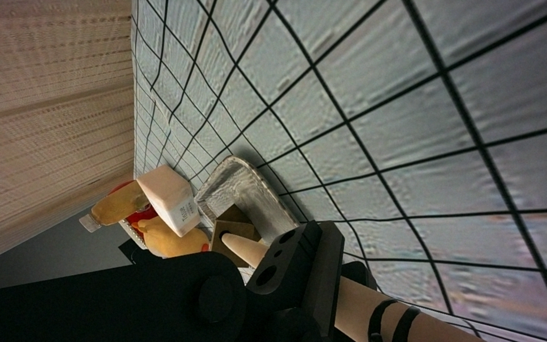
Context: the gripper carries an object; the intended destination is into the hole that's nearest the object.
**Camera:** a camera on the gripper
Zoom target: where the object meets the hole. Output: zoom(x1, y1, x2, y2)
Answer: zoom(180, 180, 280, 280)
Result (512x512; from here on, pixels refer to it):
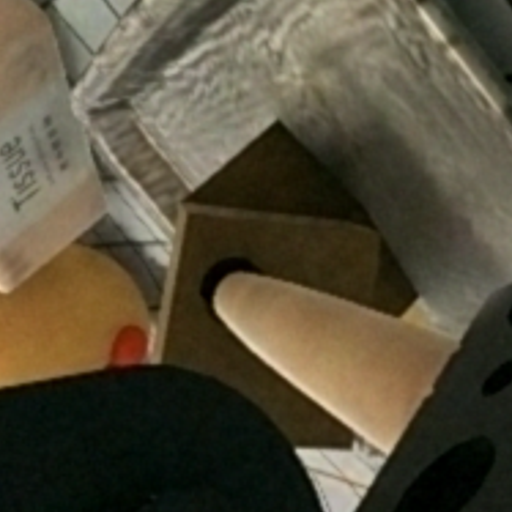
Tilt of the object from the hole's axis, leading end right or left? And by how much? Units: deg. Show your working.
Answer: Leading end at [239, 297]
50 mm back along its center line: [281, 320]
If it were straight, that would be at [264, 335]
The difference has a component of 16.9 px right
At about 5.43 px/mm, that's 16.9 / 5.43 = 3.1 mm
Its back end leans asin(3.1 / 50) = 4° that way, so its leading end points left
So: left, 4°
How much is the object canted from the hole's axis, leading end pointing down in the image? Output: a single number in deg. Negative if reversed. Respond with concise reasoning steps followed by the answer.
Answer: Leading end at [239, 297]
50 mm back along its center line: [281, 320]
If it were straight, that would be at [264, 335]
The difference has a component of 13.9 px up in the image
At about 5.62 px/mm, that's 13.9 / 5.62 = 2.5 mm
Its back end leans asin(2.5 / 50) = 3° that way, so its leading end points down in the image
So: 3
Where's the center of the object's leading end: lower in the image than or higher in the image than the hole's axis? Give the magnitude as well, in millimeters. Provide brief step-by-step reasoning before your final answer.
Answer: Leading end at [239, 297], hole at [234, 290]
Gap along the axis ≈ 2.9 mm
Pushed straight in, it lands at [238, 295]
Its miss has a component of 5.7 px down in the image
Scale that way ≈ 4.46 px/mm
Offset = 5.7 / 4.46 = 1.3 mm
So: lower, 1.3 mm
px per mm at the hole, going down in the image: 4.5
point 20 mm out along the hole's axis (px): [242, 302]
